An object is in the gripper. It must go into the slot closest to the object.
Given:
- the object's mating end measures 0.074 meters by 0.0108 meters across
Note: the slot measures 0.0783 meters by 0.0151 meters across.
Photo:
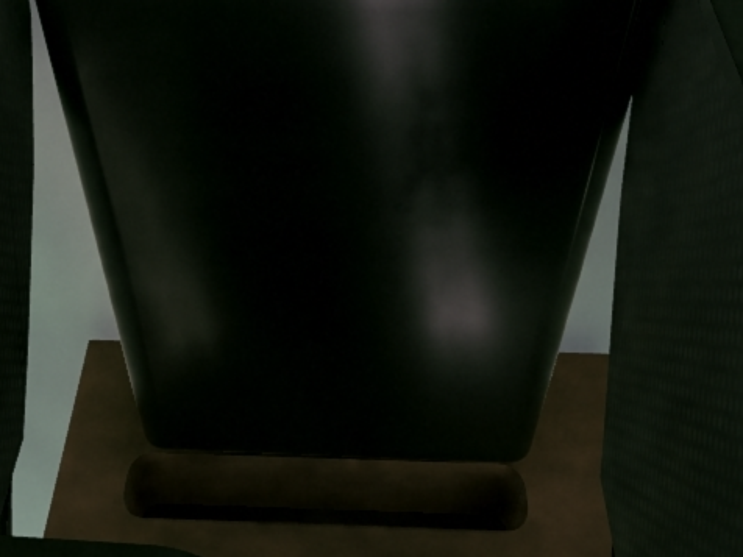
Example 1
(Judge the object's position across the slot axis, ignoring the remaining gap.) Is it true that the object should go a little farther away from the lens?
No

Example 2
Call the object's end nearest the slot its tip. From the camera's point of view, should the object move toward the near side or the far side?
Toward the near side.

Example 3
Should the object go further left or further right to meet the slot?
left

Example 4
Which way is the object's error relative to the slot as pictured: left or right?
Right
